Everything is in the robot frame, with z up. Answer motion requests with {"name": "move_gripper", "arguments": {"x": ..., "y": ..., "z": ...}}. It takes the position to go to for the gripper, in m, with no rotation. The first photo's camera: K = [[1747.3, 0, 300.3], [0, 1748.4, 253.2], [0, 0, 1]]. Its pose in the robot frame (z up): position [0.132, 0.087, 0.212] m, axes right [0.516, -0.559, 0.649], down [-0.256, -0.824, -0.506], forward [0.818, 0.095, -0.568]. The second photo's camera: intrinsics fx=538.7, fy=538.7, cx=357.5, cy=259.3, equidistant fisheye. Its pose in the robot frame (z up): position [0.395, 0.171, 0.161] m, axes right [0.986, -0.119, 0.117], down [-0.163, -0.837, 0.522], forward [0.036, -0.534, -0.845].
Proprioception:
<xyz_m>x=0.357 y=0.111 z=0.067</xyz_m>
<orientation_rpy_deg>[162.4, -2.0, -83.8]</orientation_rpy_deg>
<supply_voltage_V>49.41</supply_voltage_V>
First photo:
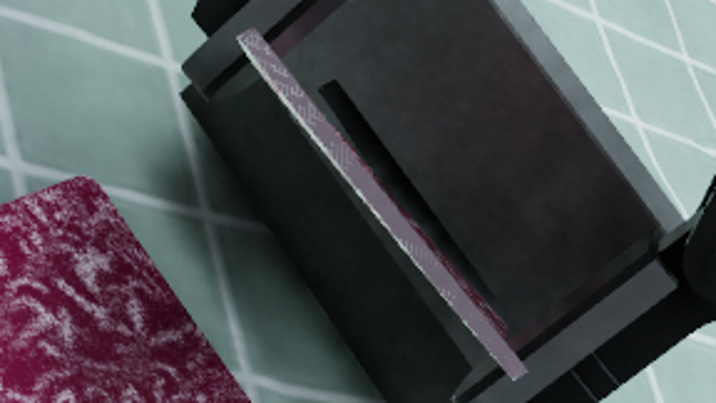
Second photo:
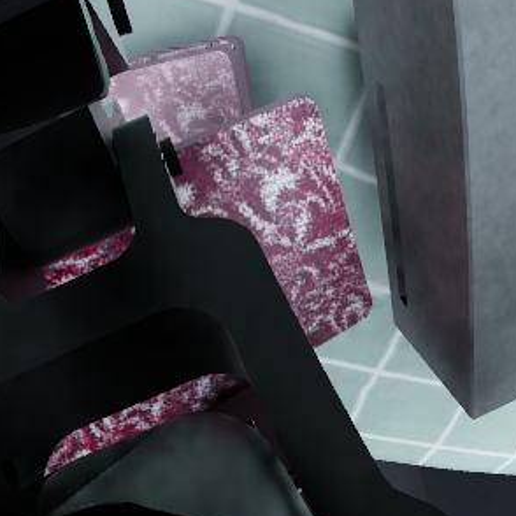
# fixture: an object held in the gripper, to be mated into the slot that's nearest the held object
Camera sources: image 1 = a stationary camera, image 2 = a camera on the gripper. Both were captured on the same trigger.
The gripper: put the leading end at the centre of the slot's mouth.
{"name": "move_gripper", "arguments": {"x": 0.369, "y": 0.109, "z": 0.063}}
